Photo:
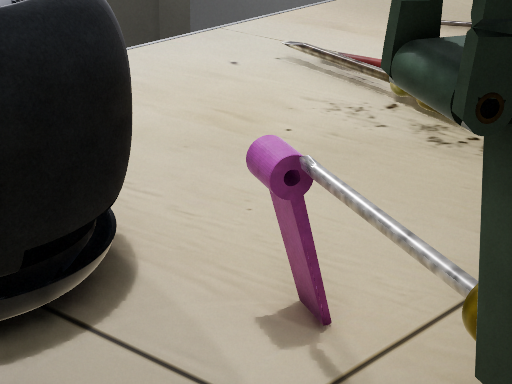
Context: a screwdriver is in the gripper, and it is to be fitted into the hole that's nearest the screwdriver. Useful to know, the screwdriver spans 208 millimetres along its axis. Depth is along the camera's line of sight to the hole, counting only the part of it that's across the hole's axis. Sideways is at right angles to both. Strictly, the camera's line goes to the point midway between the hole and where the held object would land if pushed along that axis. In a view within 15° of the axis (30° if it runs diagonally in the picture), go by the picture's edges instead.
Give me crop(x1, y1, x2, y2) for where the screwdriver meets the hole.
crop(250, 100, 350, 200)
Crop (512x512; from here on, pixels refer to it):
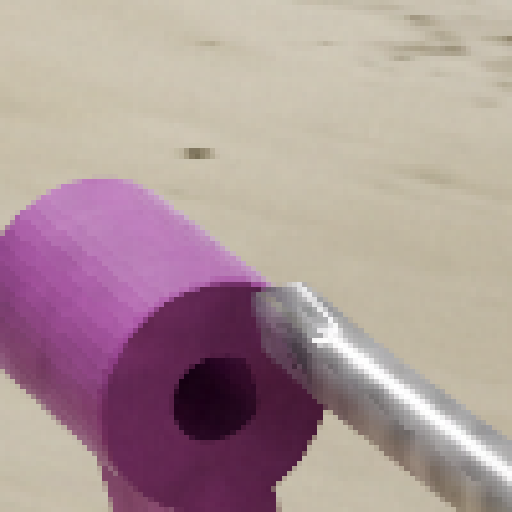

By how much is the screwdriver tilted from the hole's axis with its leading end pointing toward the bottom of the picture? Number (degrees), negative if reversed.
0

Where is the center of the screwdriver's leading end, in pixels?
(261, 296)

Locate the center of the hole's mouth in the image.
(216, 398)

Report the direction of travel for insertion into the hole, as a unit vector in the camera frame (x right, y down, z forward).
[-0.36, -0.34, 0.87]

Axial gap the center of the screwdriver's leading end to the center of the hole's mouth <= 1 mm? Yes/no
yes

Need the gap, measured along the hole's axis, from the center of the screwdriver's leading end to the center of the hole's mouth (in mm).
0.6 mm

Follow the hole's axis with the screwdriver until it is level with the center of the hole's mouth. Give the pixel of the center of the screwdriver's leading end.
(257, 294)

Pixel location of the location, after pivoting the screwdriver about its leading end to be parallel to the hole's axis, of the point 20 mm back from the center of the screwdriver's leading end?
(379, 391)
